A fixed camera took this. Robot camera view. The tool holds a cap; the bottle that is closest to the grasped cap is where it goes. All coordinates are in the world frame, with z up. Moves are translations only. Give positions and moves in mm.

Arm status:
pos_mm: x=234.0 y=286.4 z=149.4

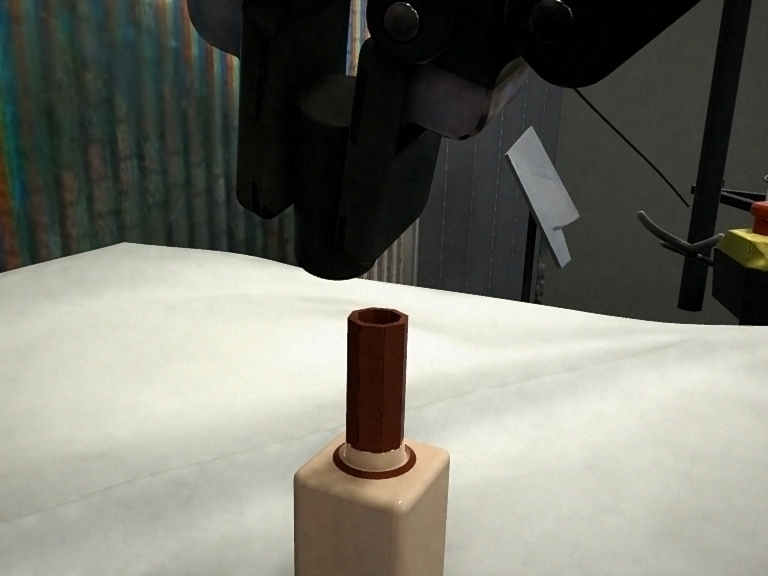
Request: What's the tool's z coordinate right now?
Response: 149.4
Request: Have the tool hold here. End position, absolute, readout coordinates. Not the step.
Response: x=234.0 y=286.4 z=149.4
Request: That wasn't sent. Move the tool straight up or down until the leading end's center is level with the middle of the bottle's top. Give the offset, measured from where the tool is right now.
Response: x=0.0 y=0.0 z=-13.4
